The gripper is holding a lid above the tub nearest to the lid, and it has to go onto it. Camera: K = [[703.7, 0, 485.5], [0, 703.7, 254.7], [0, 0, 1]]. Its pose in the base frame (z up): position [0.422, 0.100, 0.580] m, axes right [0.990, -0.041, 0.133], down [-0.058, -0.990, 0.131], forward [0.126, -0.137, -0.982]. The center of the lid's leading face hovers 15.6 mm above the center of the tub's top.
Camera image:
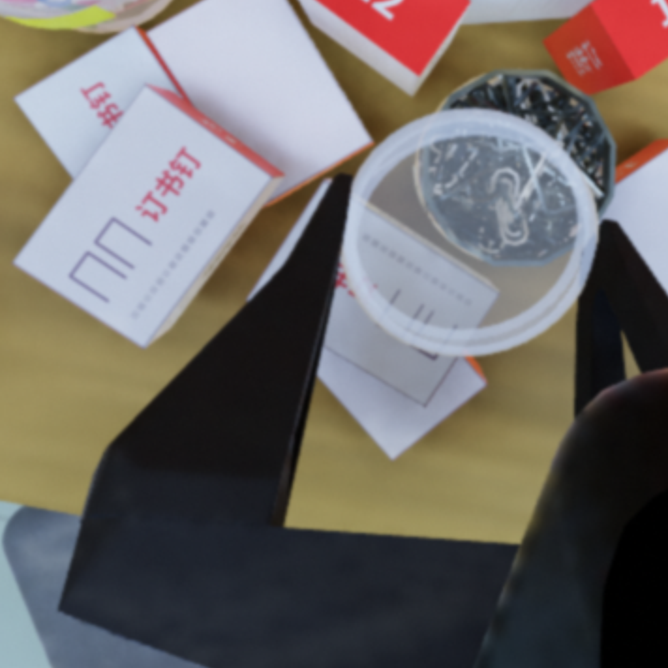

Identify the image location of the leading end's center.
[468, 232]

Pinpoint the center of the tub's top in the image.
[521, 169]

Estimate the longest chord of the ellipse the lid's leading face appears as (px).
248 px

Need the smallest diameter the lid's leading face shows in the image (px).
229 px

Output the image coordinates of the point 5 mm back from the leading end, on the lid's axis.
[471, 240]

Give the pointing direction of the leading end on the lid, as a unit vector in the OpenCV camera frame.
[-0.13, -0.40, 0.91]

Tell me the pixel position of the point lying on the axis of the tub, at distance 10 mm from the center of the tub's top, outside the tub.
[528, 169]

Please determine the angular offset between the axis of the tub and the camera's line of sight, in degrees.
10 deg

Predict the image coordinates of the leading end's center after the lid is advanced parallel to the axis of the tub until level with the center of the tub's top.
[461, 225]

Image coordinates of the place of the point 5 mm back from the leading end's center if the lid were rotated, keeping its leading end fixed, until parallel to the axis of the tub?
[471, 234]

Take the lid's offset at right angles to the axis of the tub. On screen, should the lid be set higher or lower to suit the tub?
higher

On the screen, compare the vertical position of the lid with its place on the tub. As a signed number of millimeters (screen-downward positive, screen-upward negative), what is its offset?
+13.7 mm

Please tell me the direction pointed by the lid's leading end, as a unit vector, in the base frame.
[0.01, 0.28, -0.96]

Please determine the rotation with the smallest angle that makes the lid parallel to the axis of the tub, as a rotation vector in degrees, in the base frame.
[-16, 0, 0]

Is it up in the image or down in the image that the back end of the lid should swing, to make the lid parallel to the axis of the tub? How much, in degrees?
up, 16 deg

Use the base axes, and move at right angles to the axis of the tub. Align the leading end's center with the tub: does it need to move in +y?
yes

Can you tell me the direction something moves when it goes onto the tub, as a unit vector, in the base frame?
[0.00, 0.00, -1.00]
